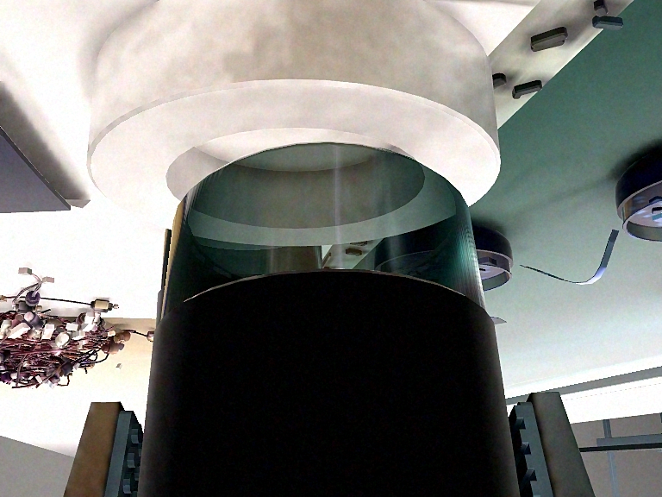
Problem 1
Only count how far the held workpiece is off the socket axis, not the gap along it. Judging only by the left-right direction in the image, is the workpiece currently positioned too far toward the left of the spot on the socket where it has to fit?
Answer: No
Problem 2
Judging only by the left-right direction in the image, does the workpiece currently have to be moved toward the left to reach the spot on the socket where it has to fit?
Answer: Yes
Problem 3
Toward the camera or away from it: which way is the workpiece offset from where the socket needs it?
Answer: Toward
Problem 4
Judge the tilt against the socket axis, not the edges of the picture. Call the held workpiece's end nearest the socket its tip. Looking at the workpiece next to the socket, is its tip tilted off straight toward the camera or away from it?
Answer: Its tip is tilted off away from the camera.
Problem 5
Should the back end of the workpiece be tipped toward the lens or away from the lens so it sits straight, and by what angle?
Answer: Away from the lens, 12°
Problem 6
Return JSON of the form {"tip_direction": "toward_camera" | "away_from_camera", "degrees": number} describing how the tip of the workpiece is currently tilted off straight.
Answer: {"tip_direction": "away_from_camera", "degrees": 12}
